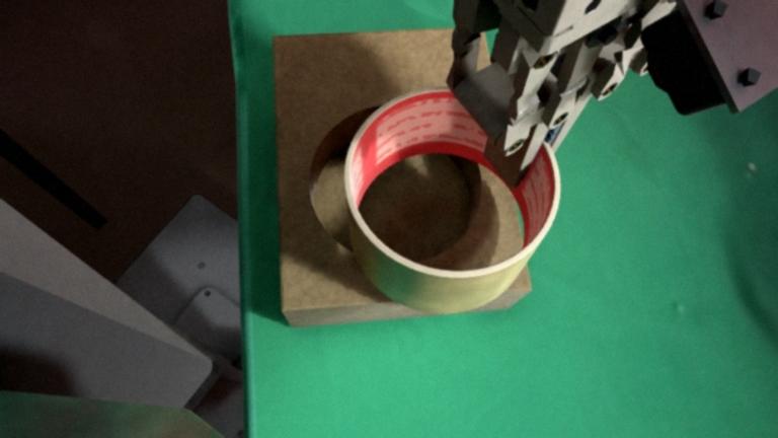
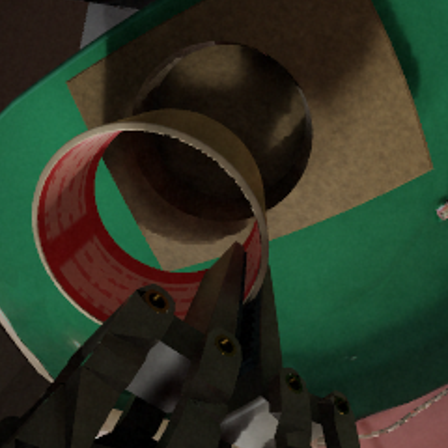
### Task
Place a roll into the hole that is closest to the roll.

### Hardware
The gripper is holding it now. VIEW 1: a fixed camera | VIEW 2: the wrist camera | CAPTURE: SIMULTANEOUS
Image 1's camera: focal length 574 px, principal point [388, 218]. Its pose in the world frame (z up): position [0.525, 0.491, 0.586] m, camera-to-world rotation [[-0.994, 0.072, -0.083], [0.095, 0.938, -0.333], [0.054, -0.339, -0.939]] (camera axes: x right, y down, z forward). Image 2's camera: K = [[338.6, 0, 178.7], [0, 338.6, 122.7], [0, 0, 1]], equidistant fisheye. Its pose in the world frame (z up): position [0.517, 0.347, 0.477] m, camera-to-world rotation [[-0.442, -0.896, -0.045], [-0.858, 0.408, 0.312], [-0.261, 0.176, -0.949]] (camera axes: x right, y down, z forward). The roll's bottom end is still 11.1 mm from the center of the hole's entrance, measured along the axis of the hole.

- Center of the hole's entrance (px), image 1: [396, 180]
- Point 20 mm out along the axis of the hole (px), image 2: [210, 147]

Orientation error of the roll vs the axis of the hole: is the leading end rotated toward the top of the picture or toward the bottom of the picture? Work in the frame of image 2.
Down

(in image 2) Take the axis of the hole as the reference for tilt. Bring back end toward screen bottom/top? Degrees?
Toward screen bottom, 3.6°
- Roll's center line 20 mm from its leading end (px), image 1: [444, 207]
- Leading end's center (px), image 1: [439, 226]
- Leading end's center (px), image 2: [172, 199]
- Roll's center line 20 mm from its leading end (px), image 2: [161, 216]
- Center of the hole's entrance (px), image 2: [218, 136]
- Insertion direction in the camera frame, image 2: [0.26, -0.18, 0.95]

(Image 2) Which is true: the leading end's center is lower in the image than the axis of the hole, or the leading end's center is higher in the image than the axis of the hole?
Lower

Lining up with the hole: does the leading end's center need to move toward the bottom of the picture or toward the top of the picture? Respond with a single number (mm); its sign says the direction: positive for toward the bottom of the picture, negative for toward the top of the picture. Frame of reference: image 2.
-28
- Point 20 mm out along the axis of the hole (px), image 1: [398, 162]
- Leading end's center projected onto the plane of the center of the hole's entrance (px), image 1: [436, 234]
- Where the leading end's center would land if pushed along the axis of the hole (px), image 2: [178, 190]

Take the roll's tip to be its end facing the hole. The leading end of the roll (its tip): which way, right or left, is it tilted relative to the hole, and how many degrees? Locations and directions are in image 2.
Left, 3.3°
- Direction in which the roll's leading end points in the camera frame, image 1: [-0.02, 0.41, 0.91]
